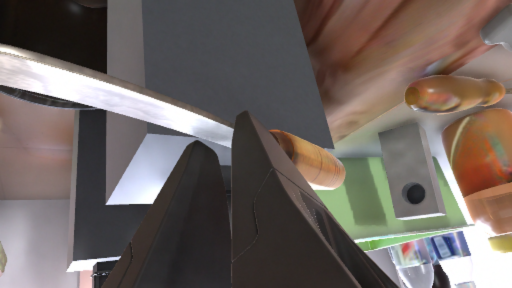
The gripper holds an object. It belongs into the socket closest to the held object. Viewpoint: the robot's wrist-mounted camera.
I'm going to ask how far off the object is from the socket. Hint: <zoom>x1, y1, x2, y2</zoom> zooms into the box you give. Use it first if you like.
<zoom>190, 48, 430, 288</zoom>
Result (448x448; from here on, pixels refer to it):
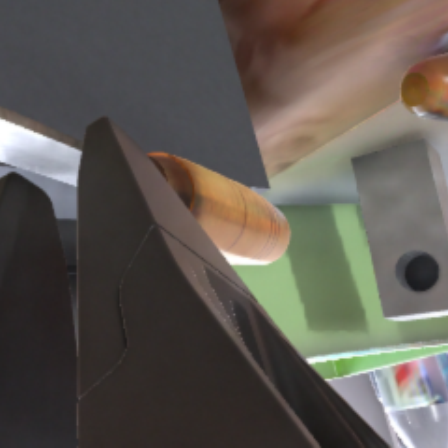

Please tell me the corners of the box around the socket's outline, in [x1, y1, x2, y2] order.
[394, 250, 439, 292]

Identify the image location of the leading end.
(259, 234)

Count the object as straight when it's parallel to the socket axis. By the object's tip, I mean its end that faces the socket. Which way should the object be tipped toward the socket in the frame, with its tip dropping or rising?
dropping

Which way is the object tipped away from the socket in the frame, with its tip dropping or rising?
rising

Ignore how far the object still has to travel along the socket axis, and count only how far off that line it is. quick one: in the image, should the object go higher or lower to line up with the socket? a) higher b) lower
a

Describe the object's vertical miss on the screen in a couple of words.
Too far down

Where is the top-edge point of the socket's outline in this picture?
(414, 250)

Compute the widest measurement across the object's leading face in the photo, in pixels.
62 px

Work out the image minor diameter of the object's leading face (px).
61 px

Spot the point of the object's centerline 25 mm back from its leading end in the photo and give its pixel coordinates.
(236, 225)

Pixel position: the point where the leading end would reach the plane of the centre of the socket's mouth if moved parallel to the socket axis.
(413, 283)

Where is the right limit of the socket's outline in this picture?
(439, 269)

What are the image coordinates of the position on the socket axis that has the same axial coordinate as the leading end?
(265, 212)

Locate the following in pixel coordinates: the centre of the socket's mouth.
(416, 271)

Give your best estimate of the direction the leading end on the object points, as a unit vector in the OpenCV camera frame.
[0.47, 0.18, 0.87]

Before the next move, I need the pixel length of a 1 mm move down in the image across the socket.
1.7

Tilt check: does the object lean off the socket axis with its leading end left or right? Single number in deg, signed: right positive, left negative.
-9.9

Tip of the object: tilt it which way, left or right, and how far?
9.9° to the right

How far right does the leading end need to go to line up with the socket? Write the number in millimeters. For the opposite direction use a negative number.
3

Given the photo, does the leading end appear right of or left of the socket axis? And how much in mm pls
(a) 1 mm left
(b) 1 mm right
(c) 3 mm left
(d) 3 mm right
c

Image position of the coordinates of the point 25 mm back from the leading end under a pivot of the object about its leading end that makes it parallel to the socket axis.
(222, 222)
